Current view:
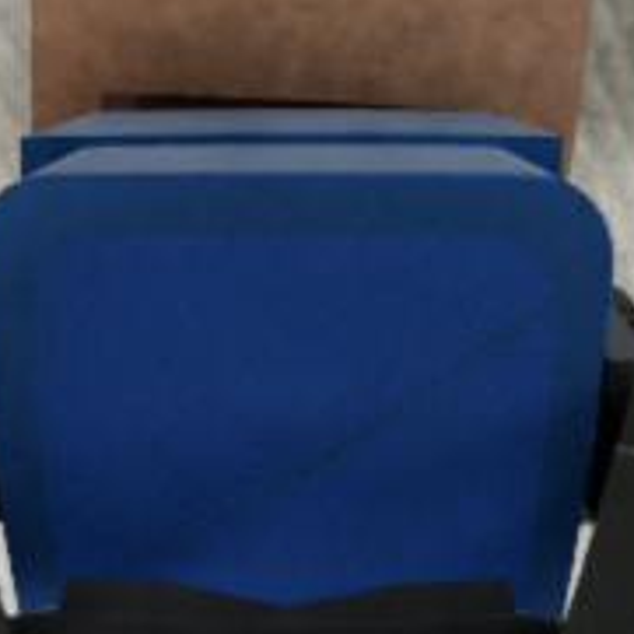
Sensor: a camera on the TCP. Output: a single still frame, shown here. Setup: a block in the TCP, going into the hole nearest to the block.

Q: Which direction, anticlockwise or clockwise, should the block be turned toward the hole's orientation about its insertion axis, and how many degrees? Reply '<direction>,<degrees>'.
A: clockwise,3
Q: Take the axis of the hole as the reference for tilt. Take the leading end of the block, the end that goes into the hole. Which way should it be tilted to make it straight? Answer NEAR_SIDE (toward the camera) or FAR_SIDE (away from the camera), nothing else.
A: NEAR_SIDE
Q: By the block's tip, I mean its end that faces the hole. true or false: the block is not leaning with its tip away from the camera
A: false
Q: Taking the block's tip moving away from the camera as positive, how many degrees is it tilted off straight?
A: 7°
